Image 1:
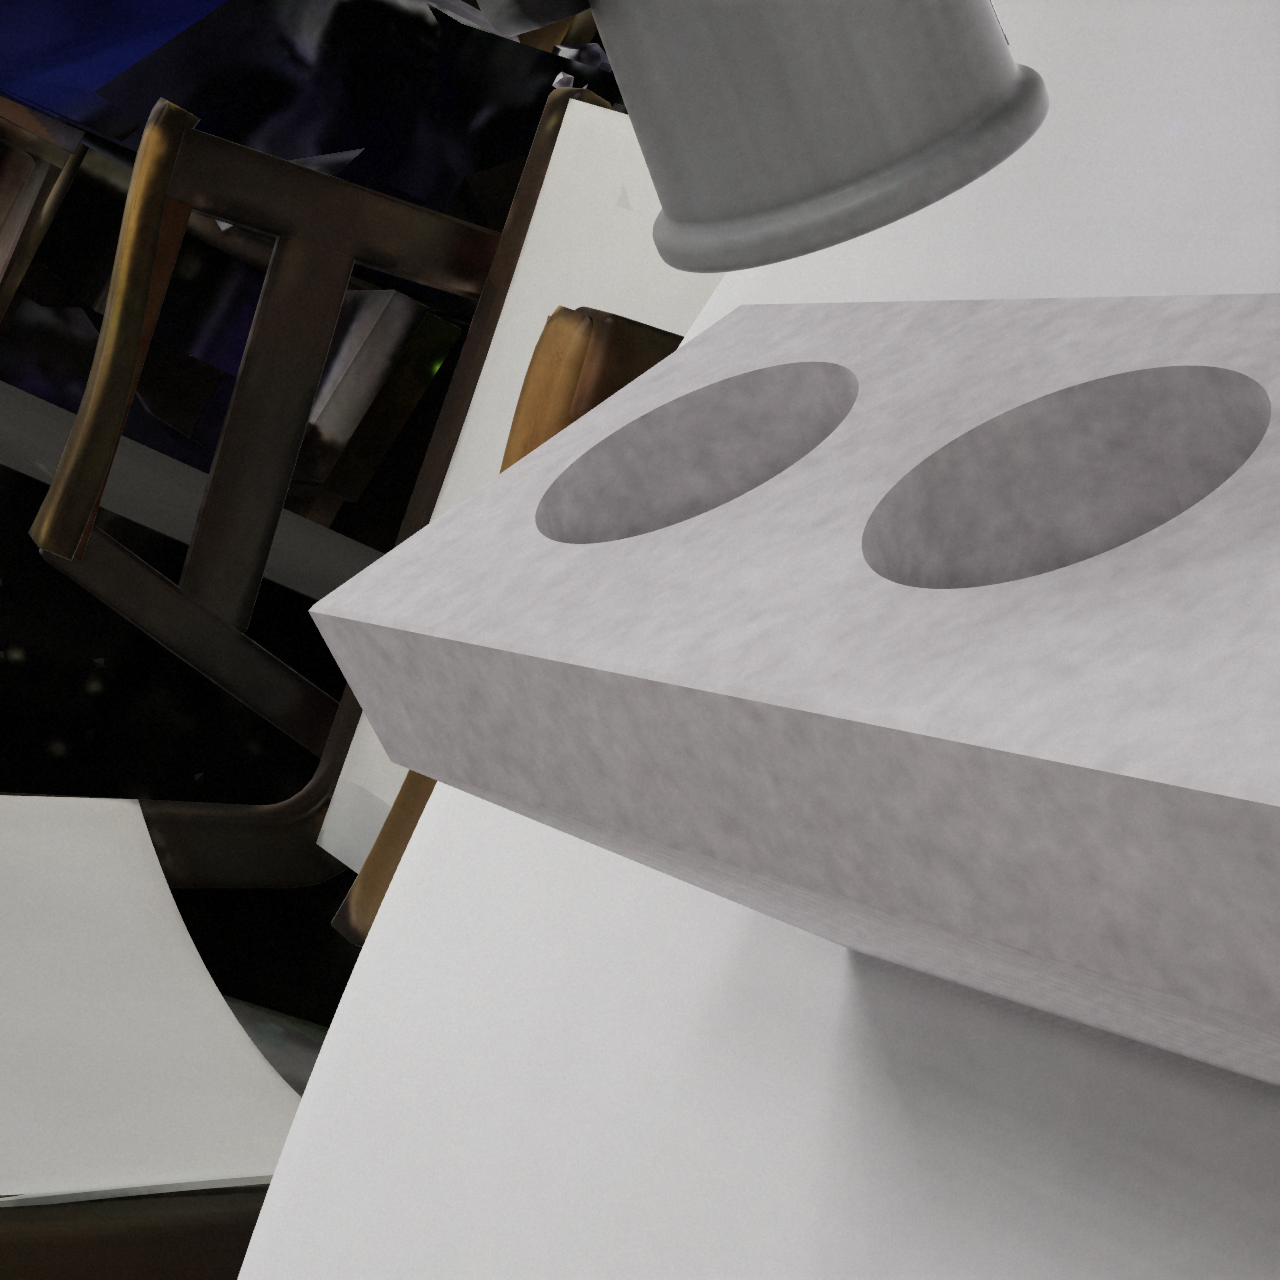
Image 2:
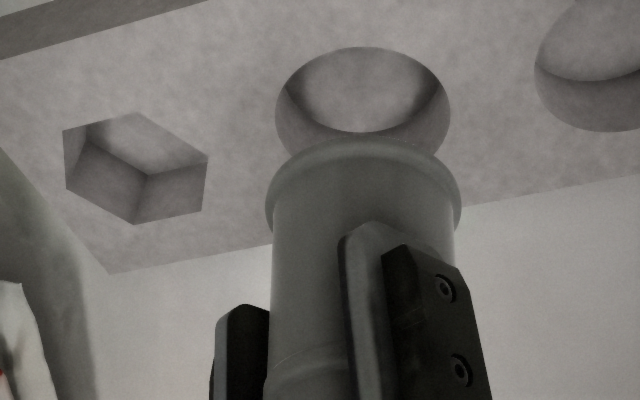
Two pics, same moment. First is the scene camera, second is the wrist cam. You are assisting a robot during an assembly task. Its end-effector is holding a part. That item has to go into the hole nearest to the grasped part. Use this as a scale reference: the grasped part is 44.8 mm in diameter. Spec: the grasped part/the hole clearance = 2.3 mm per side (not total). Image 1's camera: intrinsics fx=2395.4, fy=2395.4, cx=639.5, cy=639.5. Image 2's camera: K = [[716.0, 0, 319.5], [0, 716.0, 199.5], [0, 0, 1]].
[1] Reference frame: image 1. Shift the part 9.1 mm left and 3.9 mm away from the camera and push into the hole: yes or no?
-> No. That move goes the wrong way. Move the part 9.1 mm right and 3.9 mm away from the camera. Then push it straight in.
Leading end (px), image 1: (855,184)
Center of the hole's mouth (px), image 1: (1060,472)
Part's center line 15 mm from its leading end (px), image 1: (804,56)
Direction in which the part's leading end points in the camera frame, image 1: [0.39, 0.83, 0.39]
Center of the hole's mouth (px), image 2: (362,121)
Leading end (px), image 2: (362,204)
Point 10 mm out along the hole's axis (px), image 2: (362,144)
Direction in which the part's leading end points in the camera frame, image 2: [0.04, -0.72, 0.69]
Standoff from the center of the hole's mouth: 42.1 mm
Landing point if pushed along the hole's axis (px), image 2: (361,92)
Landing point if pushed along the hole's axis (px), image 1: (991,514)
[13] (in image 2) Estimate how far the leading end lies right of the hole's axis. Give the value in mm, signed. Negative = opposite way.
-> -0.1
